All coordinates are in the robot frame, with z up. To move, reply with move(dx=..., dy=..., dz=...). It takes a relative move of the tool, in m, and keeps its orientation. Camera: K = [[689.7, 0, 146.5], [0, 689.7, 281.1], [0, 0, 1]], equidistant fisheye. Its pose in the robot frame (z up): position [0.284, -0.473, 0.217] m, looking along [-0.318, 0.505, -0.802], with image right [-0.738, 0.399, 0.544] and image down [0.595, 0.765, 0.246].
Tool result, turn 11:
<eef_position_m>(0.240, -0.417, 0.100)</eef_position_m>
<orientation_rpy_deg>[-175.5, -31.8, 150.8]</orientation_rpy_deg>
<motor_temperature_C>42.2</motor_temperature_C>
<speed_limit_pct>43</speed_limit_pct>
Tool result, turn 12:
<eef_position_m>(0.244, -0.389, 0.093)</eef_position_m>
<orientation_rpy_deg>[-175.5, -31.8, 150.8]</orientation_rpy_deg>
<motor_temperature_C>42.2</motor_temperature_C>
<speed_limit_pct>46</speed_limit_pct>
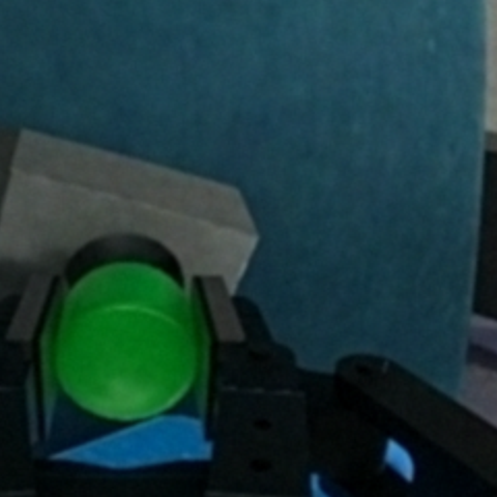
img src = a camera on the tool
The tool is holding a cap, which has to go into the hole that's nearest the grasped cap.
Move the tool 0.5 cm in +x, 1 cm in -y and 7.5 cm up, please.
move(dx=0.005, dy=-0.010, dz=0.075)
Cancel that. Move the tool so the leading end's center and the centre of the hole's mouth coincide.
move(dx=-0.009, dy=0.001, dz=-0.016)
